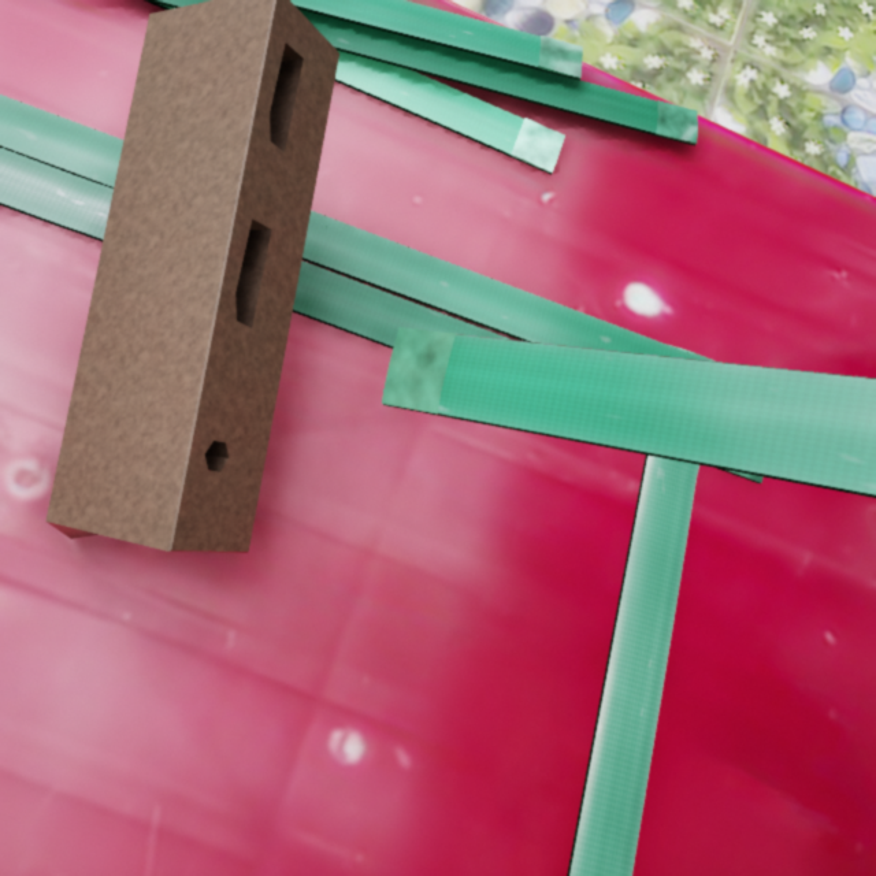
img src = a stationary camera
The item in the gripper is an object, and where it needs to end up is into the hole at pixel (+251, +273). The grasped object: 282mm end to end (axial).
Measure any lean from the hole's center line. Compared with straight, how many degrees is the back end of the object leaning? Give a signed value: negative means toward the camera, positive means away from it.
-9°
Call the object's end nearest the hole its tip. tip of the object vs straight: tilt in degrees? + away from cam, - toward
+9°
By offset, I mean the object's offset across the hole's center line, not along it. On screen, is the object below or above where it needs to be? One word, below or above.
below
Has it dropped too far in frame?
Yes
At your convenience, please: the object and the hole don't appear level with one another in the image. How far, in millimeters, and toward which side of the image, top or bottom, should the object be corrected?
Toward the top, 16.9 mm
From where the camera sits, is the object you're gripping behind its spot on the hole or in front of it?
Behind
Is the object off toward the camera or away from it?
away
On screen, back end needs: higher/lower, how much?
Higher, 3°
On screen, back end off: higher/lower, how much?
Lower, 3°
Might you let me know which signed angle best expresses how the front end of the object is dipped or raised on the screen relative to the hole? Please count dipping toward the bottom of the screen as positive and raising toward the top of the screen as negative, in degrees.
-3°
